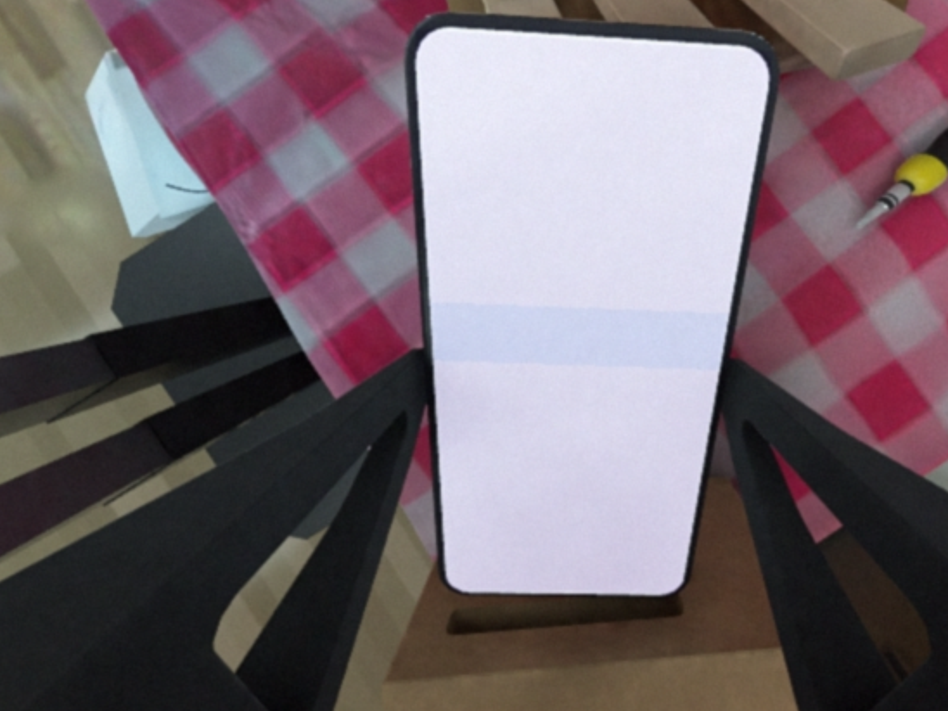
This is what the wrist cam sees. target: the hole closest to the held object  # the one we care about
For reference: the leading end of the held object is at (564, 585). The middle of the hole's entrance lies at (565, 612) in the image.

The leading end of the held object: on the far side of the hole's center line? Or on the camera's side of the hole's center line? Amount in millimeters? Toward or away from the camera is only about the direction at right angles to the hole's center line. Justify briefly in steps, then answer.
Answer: Leading end at (564, 585), hole at (565, 612)
Gap along the axis ≈ 15.5 mm
Pushed straight in, it lands at (568, 633)
Its miss has a component of 21.0 px towards the camera
Scale that way ≈ 2.89 px/mm
Offset = 21.0 / 2.89 = 7.3 mm
Final answer: camera's side, 7.3 mm
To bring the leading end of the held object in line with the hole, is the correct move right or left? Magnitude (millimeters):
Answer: left, 0.3 mm
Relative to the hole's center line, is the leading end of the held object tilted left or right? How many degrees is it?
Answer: left, 5°
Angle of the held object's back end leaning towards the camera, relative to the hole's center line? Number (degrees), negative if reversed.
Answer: 16
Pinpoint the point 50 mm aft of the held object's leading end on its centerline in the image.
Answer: (572, 462)
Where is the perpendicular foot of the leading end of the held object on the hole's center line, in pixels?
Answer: (562, 567)
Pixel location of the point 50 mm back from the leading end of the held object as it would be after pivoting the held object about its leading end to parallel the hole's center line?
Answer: (554, 432)
